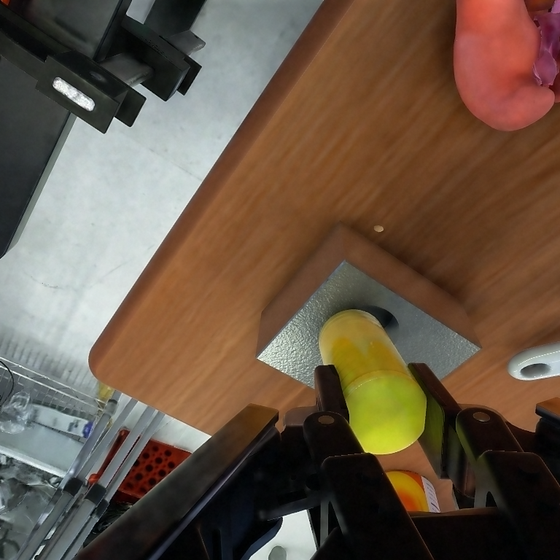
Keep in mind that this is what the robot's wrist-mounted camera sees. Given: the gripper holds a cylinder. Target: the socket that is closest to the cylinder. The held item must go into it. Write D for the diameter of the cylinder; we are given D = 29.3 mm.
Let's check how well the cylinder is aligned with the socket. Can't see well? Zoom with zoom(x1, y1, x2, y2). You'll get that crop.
zoom(250, 200, 520, 470)
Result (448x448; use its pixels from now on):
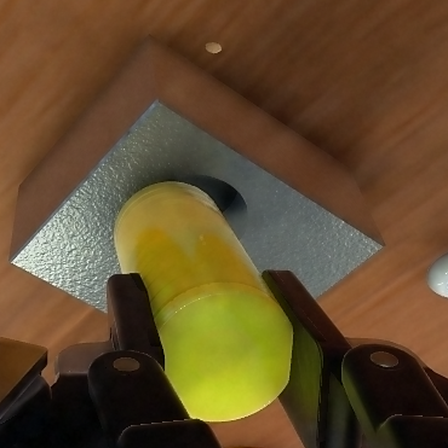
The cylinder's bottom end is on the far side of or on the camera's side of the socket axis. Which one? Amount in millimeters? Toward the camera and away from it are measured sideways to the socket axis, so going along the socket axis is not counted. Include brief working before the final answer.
Leading end at [168, 231], socket at [189, 220]
Gap along the axis ≈ 5.4 mm
Pushed straight in, it lands at [166, 218]
Its miss has a component of 4.7 px towards the camera
Scale that way ≈ 2.8 px/mm
Offset = 4.7 / 2.8 = 1.7 mm
Answer: 1.7 mm to the camera's side
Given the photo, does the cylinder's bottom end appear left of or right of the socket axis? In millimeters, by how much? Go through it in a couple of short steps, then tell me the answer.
Leading end at [168, 231], socket at [189, 220]
Gap along the axis ≈ 5.4 mm
Pushed straight in, it lands at [166, 218]
Its miss has a component of 22.4 px left
Scale that way ≈ 3.69 px/mm
Offset = 22.4 / 3.69 = 6.1 mm
Answer: 6.1 mm left
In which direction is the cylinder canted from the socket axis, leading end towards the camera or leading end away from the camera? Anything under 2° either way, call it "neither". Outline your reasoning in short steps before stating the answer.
If it were straight, the cylinder would be seen about 41° from end-on
It's seen about 26° from end-on
Its rear end leans 41 - 26 = 15° towards the camera, so its leading end points away from the camera
Answer: away
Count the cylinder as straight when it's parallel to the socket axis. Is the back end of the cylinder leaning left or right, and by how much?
Right, 8°
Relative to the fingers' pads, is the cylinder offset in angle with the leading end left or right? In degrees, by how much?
1° left
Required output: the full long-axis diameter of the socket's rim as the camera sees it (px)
118
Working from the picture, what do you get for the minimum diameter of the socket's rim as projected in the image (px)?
89
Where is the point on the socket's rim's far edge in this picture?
[194, 263]
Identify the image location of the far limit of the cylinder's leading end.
[176, 279]
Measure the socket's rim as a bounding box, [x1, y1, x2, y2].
[131, 174, 248, 263]
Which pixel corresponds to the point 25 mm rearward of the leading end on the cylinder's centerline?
[186, 275]
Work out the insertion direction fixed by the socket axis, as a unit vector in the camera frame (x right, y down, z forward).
[0.05, -0.55, 0.83]
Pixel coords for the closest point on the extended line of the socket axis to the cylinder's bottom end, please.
[191, 233]
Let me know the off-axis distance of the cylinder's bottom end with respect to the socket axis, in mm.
6.3
